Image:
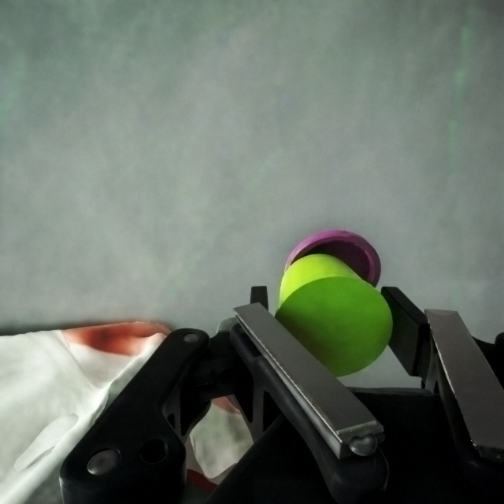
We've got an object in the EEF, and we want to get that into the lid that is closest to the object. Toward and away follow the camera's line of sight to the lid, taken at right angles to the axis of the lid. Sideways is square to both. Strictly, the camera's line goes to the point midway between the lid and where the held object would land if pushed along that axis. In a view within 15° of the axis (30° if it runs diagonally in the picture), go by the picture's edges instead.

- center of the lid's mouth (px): [333, 276]
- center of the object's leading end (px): [317, 285]
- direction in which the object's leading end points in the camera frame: [0.00, -0.28, 0.96]
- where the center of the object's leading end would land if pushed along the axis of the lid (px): [315, 282]
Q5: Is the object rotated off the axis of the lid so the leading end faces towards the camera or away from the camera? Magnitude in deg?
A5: away, 9°
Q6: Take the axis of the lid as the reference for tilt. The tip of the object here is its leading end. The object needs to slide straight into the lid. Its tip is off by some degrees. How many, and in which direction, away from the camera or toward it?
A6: 9 degrees, away from the camera.
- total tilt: 9°
